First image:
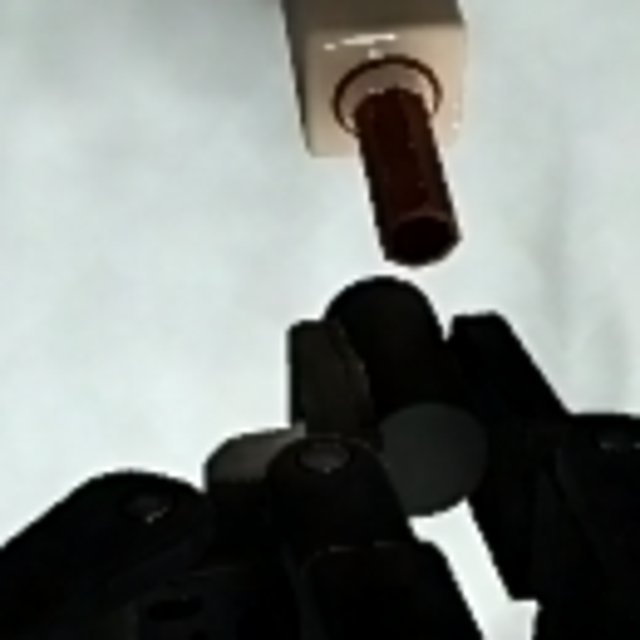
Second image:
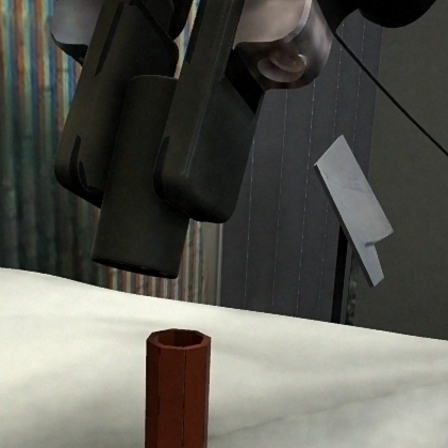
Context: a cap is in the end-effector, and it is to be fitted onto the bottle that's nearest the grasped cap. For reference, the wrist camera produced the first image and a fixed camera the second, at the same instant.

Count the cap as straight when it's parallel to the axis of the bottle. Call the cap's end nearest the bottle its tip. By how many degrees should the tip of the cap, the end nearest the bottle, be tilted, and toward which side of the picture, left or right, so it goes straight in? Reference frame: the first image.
5° to the right

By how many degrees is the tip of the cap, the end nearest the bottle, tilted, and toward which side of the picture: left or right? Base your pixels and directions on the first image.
5° to the left

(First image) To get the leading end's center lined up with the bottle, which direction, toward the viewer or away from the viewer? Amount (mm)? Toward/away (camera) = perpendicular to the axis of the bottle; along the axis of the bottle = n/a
Toward, 2.1 mm

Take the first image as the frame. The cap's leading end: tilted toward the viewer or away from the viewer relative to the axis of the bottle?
Away

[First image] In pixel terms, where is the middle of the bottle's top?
(420,239)

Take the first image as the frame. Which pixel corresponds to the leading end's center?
(377,328)

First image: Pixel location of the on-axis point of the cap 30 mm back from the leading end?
(417,441)

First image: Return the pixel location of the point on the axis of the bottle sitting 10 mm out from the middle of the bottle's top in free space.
(431,289)

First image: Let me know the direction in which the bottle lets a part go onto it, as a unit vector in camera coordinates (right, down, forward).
[0.00, -0.70, 0.71]

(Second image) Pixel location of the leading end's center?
(133,269)

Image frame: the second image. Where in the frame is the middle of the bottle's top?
(179,338)

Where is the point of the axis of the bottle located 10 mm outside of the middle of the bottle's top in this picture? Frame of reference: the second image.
(180,288)

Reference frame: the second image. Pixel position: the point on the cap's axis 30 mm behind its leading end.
(166,115)

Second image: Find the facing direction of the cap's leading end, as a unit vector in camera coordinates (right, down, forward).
[-0.21, 0.98, -0.04]

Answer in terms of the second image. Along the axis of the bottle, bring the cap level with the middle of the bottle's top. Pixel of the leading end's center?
(133,336)

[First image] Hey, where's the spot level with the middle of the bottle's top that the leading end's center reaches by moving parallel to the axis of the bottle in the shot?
(365,260)
